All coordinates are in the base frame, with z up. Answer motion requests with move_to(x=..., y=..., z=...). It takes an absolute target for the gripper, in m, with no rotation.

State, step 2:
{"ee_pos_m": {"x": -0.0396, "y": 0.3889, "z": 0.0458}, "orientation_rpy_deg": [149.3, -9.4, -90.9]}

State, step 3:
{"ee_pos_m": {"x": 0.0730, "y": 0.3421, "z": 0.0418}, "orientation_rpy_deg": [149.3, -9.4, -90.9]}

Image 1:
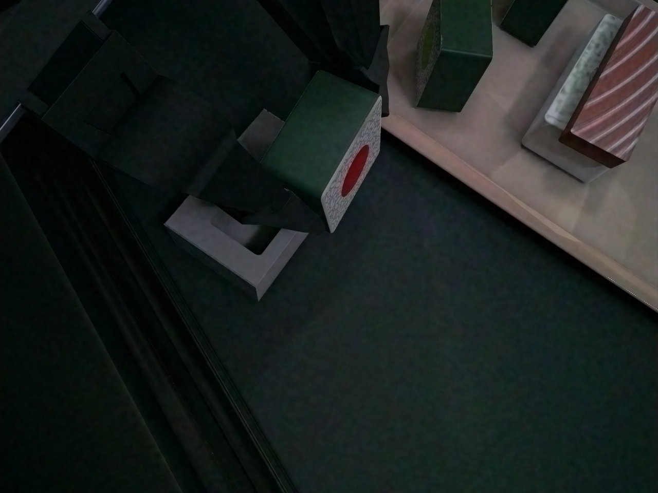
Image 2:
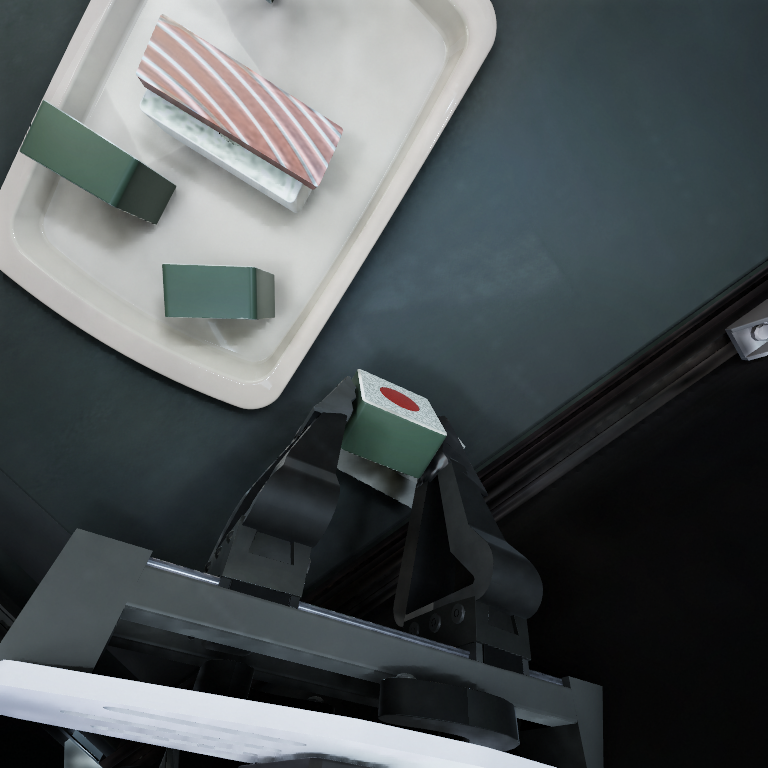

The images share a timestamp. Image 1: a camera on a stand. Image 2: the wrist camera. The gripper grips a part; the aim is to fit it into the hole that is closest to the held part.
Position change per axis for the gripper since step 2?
{"x": 0.1126, "y": -0.0468, "z": -0.0040}

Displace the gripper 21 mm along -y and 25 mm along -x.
move_to(x=0.0480, y=0.3211, z=0.0418)

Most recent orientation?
[149.3, -9.4, -90.9]
